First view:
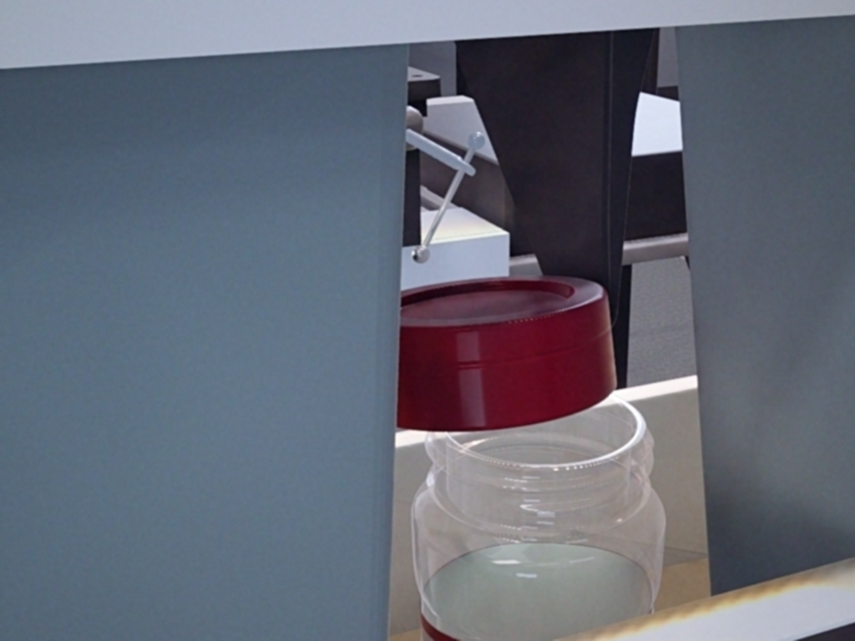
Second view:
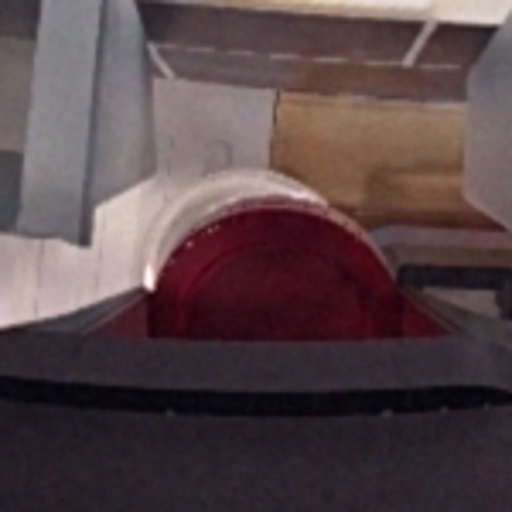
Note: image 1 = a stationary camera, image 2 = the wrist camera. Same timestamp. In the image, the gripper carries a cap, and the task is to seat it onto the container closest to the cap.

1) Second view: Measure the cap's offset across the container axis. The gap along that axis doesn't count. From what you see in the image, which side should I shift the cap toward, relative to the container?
The left
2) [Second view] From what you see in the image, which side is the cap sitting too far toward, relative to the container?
The right
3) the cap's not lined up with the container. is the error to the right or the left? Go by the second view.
to the right
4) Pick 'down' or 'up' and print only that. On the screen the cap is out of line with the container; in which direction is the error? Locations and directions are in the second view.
down
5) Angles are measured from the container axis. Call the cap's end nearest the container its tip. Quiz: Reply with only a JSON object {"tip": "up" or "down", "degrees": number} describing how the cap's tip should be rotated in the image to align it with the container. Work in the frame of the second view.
{"tip": "down", "degrees": 10}
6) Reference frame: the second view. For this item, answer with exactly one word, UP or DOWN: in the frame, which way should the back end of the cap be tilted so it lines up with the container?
UP
